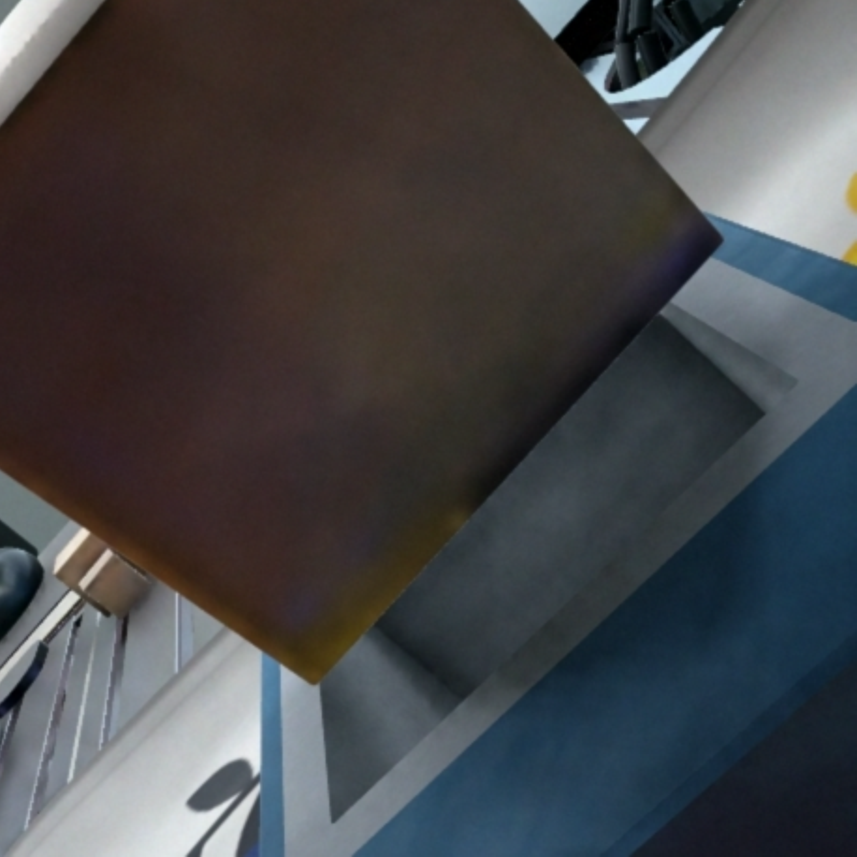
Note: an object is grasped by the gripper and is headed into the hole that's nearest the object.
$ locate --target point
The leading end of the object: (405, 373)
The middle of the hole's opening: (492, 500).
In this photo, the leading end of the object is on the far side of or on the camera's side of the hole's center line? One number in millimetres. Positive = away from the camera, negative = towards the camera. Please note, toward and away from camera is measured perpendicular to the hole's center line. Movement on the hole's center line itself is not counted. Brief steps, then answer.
Leading end at (405, 373), hole at (492, 500)
Gap along the axis ≈ 15.7 mm
Pushed straight in, it lands at (499, 456)
Its miss has a component of 24.6 px away from the camera
Scale that way ≈ 3.1 px/mm
Offset = 24.6 / 3.1 = 7.9 mm
So: 7.9
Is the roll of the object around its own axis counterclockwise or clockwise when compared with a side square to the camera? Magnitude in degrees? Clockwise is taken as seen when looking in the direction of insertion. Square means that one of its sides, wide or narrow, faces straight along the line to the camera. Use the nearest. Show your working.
Across its leading end, its midline runs from (242, 555) to (574, 185)
Square to the camera, that would run from (242, 554) to (575, 185)
So it's rolled about 0°
So: 0 degrees
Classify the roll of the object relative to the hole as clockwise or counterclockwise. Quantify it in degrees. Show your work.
Across its leading end, its midline runs from (242, 555) to (574, 185)
Matched to the hole, that would run from (236, 540) to (589, 192)
So it's rolled about 7° counterclockwise
So: 7 degrees counterclockwise
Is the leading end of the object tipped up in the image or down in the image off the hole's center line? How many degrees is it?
0 degrees
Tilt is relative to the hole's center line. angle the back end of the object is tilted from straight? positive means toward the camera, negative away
+14°
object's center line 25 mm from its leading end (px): (256, 241)
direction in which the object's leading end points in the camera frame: [0.71, 0.57, 0.42]
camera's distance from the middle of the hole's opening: 14.1 cm
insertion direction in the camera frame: [0.75, 0.64, 0.18]
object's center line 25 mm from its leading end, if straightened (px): (247, 234)
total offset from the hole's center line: 9.0 mm
